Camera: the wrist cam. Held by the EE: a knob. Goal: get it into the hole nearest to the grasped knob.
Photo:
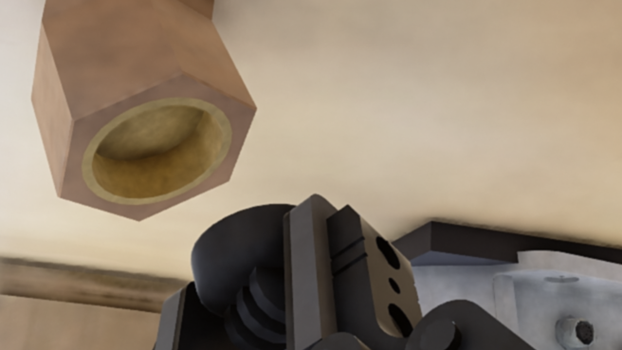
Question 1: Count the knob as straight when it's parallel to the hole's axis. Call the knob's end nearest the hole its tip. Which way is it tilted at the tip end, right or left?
right

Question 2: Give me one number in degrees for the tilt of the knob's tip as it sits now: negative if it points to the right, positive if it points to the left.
-7°

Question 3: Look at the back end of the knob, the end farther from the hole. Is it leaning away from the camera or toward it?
Toward it

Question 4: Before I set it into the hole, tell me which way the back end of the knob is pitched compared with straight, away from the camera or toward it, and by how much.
Toward the camera by 2°

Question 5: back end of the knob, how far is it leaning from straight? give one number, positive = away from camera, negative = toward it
-2°

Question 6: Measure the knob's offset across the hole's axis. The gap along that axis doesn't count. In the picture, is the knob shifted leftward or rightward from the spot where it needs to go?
It's shifted rightward.

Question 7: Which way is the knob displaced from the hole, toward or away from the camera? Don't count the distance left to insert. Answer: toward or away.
toward

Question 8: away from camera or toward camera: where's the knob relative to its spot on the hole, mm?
toward camera, 6.3 mm
